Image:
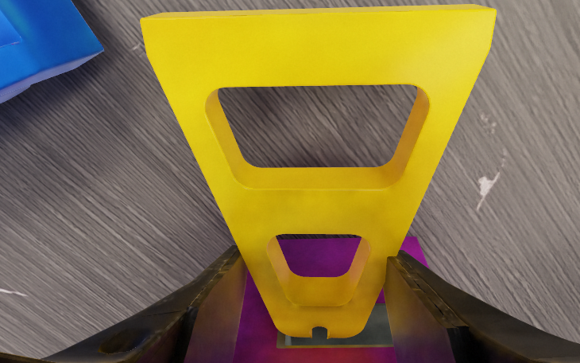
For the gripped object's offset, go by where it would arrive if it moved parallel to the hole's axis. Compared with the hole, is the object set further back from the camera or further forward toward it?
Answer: Further forward
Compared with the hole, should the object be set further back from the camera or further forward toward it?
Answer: Further back
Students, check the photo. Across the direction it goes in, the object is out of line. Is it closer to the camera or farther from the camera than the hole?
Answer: Closer
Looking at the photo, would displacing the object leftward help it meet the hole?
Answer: No
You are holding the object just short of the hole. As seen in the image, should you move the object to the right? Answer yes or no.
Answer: Yes
